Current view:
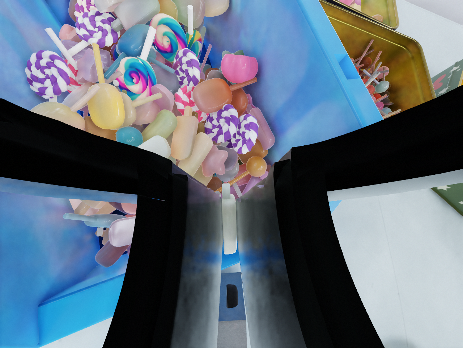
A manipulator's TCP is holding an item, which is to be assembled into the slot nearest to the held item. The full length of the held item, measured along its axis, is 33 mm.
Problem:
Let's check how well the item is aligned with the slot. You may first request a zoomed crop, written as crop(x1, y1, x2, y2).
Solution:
crop(70, 98, 320, 348)
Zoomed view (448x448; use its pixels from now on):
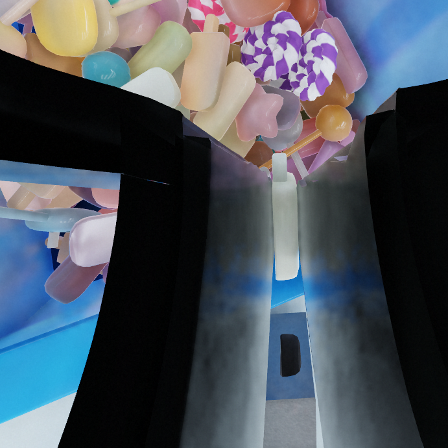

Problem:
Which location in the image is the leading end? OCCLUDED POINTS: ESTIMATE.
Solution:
[286, 269]

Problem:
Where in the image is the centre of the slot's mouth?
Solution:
[290, 353]

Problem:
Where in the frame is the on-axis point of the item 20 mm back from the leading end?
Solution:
[284, 201]

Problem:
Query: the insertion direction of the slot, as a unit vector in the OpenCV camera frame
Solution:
[0.03, 0.98, 0.21]

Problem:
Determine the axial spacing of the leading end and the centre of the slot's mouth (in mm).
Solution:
38

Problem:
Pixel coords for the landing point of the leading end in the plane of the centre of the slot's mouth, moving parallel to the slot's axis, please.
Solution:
[291, 383]

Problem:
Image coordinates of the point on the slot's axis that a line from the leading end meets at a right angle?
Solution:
[286, 249]

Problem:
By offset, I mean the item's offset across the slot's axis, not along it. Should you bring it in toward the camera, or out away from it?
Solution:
Out away from it

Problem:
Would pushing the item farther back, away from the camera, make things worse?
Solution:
No

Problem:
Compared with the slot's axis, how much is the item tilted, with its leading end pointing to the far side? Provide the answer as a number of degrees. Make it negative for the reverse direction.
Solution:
2

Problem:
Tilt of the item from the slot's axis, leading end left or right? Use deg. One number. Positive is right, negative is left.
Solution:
-1

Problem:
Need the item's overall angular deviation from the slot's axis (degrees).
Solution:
2

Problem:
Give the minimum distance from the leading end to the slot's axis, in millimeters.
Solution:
10
